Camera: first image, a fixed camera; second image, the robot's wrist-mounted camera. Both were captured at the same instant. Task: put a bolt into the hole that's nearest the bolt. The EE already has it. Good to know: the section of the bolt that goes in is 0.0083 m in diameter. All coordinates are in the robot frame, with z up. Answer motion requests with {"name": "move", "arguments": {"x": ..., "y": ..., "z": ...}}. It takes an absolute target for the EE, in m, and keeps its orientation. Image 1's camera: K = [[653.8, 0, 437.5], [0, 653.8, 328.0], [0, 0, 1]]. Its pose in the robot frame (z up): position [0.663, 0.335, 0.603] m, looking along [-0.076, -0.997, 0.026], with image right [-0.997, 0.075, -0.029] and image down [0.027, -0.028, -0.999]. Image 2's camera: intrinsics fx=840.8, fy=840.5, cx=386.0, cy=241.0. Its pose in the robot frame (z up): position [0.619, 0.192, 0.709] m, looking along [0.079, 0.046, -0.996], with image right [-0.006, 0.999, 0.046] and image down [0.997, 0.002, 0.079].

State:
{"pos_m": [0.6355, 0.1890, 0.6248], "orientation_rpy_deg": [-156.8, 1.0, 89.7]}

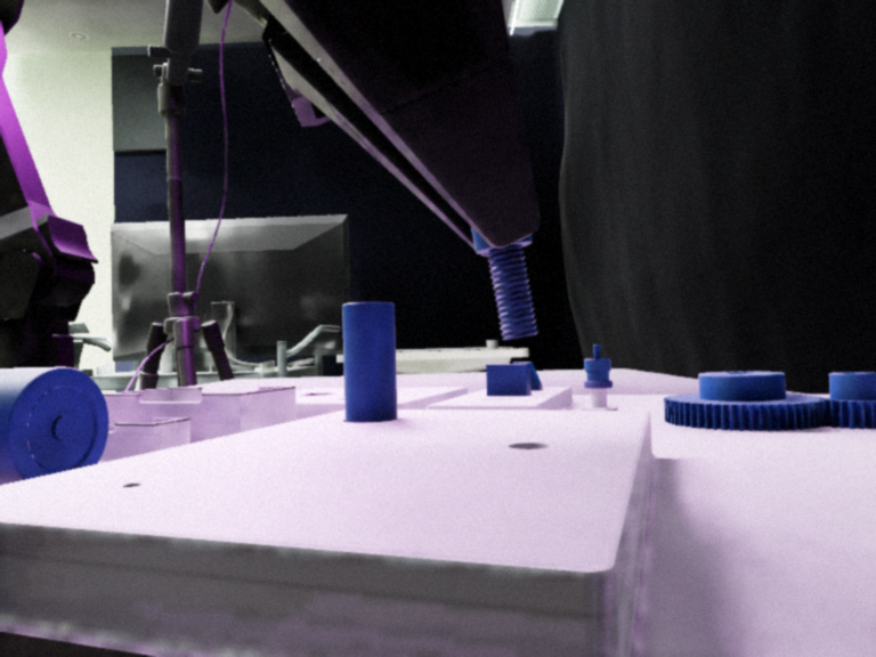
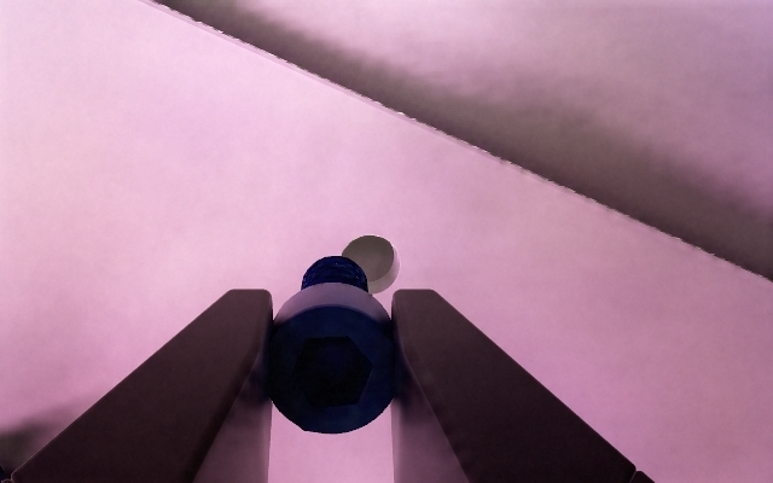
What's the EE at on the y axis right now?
0.1890 m
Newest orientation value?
[-156.8, 1.0, 89.7]
